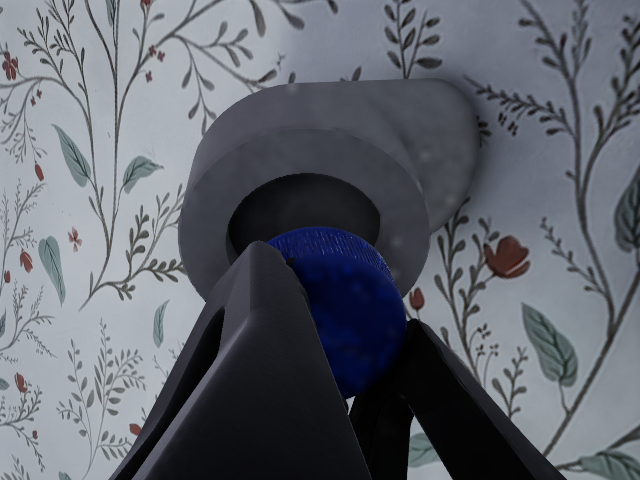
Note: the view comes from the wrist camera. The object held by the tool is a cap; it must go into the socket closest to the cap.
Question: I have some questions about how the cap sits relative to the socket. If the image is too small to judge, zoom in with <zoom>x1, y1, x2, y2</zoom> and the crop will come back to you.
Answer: <zoom>140, 110, 470, 440</zoom>
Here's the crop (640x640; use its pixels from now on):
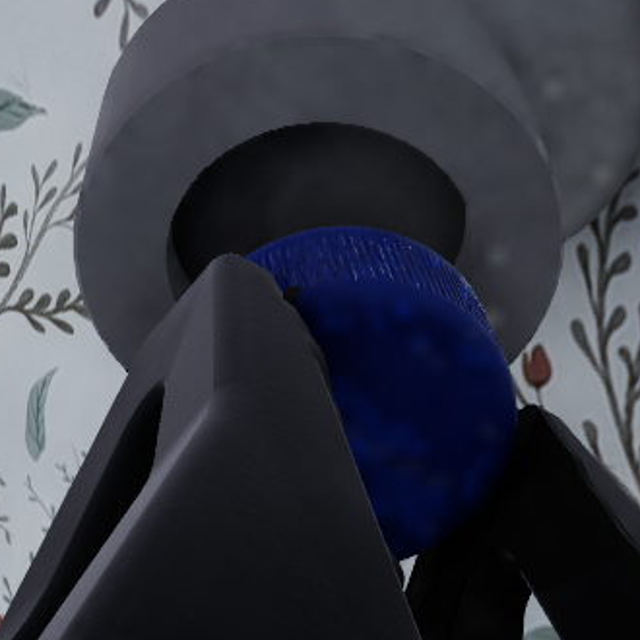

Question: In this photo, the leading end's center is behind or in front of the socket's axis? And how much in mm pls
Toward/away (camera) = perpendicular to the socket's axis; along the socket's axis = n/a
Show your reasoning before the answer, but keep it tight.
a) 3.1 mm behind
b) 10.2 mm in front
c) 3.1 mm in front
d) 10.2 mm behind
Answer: Leading end at (336, 371), socket at (321, 261)
Gap along the axis ≈ 14.8 mm
Pushed straight in, it lands at (329, 285)
Its miss has a component of 24.6 px away from the viewer
Scale that way ≈ 8.04 px/mm
Offset = 24.6 / 8.04 = 3.1 mm
Answer: a

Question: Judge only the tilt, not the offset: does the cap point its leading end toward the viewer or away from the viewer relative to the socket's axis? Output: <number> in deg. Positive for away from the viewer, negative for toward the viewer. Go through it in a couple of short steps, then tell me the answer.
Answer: If it were straight, the cap would be seen about 37° from end-on
It's seen about 30° from end-on
Its tail end leans 37 - 30 = 7° toward the viewer, so its leading end points away from the viewer
Answer: 7

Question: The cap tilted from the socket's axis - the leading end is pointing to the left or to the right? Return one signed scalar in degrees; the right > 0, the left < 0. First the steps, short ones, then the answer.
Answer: Leading end at (336, 371)
10 mm back along its center line: (352, 426)
If it were straight, that would be at (341, 440)
The difference has a component of 11.9 px to the right
At about 11.31 px/mm, that's 11.9 / 11.31 = 1.1 mm
Its tail end leans asin(1.1 / 10) = 6° that way, so its leading end points to the left
Answer: -6

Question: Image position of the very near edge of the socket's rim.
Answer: (311, 122)

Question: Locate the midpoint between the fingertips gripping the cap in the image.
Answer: (354, 390)

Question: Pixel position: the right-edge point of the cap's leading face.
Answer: (490, 351)

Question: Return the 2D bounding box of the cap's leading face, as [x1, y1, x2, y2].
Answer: [176, 225, 490, 504]

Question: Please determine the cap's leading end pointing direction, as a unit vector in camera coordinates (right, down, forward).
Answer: [-0.15, -0.40, 0.90]

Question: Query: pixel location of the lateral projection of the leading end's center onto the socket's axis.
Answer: (327, 346)
